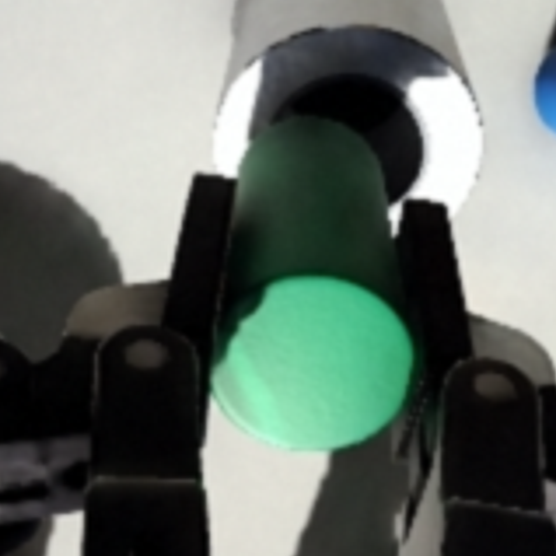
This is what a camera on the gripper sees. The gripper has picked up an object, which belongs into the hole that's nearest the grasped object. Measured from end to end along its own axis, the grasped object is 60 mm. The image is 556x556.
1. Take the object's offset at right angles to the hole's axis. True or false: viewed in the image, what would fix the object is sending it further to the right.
True
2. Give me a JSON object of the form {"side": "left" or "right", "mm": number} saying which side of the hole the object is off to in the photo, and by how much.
{"side": "left", "mm": 8}
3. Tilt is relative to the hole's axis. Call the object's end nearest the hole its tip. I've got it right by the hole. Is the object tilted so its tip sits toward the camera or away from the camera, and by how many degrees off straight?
Tip away from the camera, 9°
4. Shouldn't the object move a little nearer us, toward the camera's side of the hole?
Yes
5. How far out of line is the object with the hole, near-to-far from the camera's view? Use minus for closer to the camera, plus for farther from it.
+5 mm
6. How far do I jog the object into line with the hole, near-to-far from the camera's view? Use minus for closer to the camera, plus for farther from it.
-5 mm
